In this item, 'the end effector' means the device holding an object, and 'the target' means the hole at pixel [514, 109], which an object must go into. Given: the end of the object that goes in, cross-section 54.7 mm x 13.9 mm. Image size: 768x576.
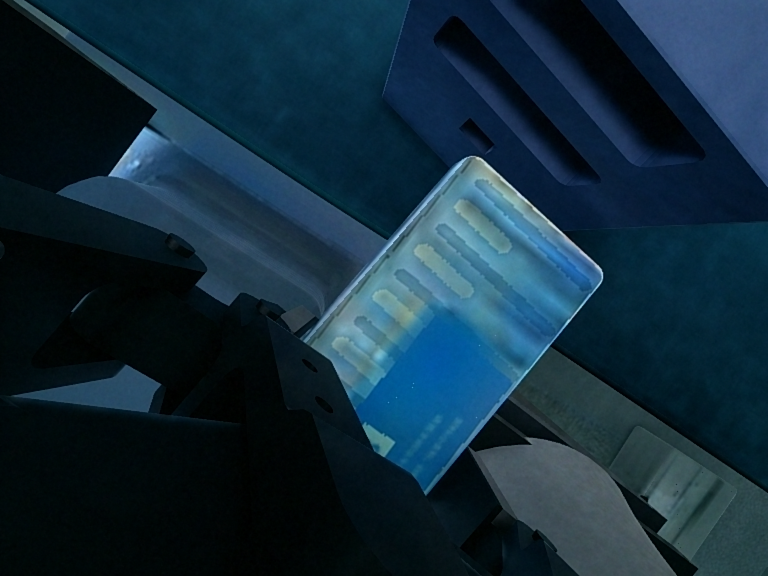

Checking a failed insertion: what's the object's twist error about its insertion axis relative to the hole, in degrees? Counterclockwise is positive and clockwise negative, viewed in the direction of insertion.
6°

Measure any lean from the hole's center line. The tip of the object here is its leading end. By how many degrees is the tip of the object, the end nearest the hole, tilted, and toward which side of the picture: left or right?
3° to the left

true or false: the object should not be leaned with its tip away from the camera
true

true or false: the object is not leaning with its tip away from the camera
false

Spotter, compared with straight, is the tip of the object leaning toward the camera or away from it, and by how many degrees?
Away from the camera, 3°

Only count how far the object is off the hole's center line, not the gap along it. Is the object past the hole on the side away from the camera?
Yes

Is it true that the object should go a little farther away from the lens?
No

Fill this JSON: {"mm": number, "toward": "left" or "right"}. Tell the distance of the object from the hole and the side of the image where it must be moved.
{"mm": 24.0, "toward": "left"}
